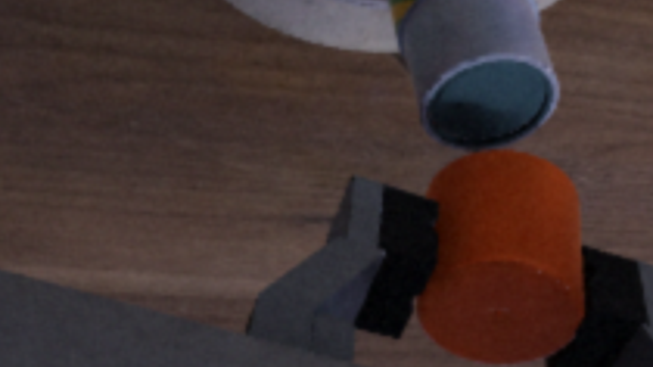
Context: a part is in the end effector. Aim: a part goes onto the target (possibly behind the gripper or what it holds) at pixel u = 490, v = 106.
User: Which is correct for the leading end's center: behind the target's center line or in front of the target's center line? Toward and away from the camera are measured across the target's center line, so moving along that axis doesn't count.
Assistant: behind

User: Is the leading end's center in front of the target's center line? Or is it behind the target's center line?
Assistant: behind

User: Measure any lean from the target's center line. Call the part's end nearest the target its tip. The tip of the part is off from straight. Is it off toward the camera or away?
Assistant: away

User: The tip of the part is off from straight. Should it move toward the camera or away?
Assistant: toward

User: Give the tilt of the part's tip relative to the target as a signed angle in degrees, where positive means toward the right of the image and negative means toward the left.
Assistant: +12°

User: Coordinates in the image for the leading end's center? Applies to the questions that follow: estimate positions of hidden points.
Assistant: (501, 206)

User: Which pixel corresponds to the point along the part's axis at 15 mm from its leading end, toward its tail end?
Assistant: (500, 272)

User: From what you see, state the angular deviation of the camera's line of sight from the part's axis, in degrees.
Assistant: 46

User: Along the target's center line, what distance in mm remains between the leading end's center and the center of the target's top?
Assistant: 13 mm

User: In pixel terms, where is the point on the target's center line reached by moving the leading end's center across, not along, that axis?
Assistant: (506, 163)

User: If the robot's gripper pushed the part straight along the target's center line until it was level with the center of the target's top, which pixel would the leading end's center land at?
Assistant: (486, 149)

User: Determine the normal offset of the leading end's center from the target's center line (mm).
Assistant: 12
